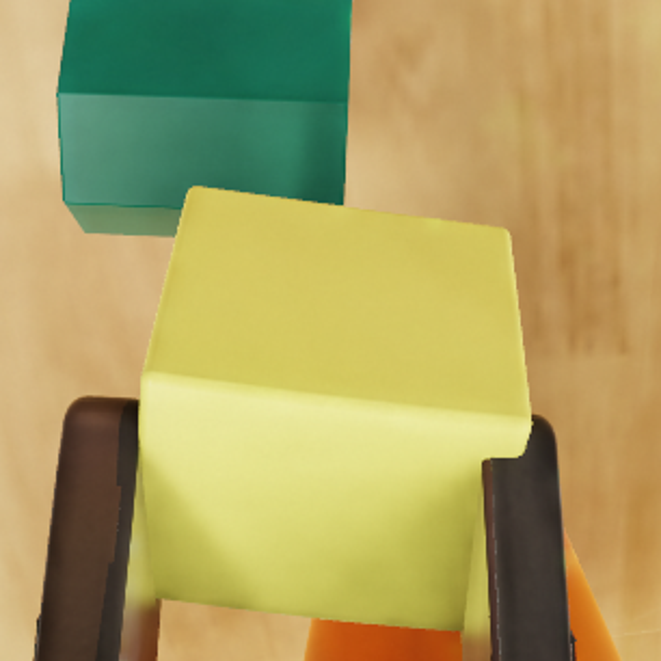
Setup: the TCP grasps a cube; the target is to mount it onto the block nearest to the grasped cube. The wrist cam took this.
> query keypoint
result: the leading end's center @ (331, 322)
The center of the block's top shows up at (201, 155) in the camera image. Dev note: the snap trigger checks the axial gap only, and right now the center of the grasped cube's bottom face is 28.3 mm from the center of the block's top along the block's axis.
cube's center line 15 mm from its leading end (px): (327, 405)
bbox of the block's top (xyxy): [55, 87, 351, 221]
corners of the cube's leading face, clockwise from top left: (189, 180), (510, 224), (456, 444), (169, 408)
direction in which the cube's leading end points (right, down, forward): [-0.02, -0.43, 0.90]
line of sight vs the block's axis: 24°
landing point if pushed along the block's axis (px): (333, 210)
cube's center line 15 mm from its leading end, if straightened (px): (329, 401)

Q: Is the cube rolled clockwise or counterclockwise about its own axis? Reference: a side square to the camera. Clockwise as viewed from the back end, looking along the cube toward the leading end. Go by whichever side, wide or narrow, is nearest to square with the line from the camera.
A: clockwise

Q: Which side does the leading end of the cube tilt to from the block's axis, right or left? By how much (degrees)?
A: 0°

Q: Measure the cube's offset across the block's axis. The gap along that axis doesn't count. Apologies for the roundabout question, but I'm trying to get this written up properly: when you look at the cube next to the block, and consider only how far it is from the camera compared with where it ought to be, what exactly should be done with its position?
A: Move it closer to the camera

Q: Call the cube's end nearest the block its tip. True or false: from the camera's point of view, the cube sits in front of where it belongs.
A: False

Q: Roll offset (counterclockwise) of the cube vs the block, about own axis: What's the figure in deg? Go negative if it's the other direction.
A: -5

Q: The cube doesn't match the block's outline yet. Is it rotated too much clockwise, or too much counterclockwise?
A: It's rotated too much clockwise.

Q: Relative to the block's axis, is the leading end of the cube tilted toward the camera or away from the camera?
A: toward

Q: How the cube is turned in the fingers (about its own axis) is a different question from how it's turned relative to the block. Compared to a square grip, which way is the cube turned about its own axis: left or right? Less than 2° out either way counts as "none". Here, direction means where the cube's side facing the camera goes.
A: right
